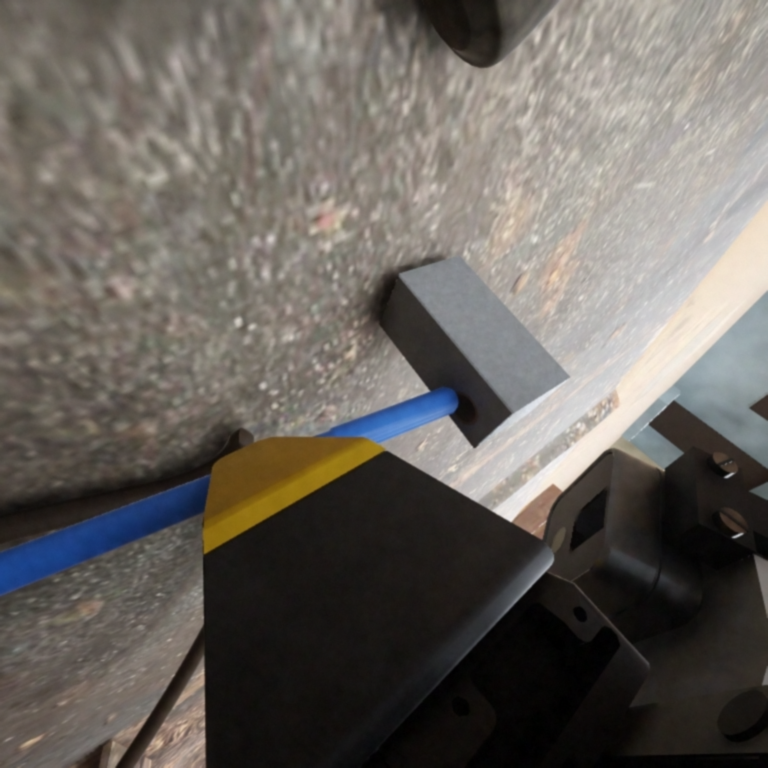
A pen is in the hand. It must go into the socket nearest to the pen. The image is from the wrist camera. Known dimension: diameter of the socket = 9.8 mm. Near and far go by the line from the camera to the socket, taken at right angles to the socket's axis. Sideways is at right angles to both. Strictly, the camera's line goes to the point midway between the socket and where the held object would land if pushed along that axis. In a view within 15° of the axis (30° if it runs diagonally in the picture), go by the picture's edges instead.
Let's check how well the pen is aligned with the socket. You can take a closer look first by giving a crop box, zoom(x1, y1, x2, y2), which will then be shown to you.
zoom(350, 330, 470, 450)
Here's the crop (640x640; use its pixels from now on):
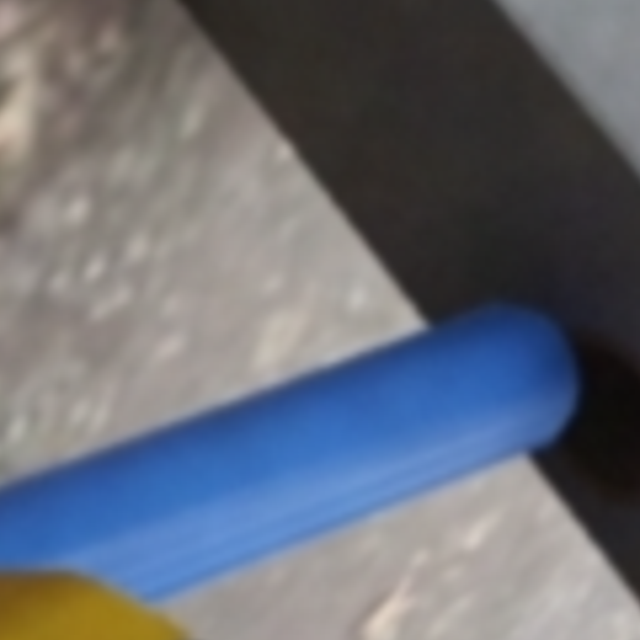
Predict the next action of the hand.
Tilt the pen's tail end 6 deg down in the image, pivoting on its leading end. Move the pen 4.8 mm down in the image and 1.4 mm closer to the camera. Then slide it straight in.
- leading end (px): [541, 365]
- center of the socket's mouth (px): [607, 418]
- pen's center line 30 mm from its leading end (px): [121, 528]
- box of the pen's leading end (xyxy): [496, 297, 587, 432]
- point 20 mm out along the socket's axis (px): [361, 559]
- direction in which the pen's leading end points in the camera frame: [0.85, -0.28, 0.45]
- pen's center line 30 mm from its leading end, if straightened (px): [152, 576]
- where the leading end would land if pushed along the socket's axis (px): [555, 357]
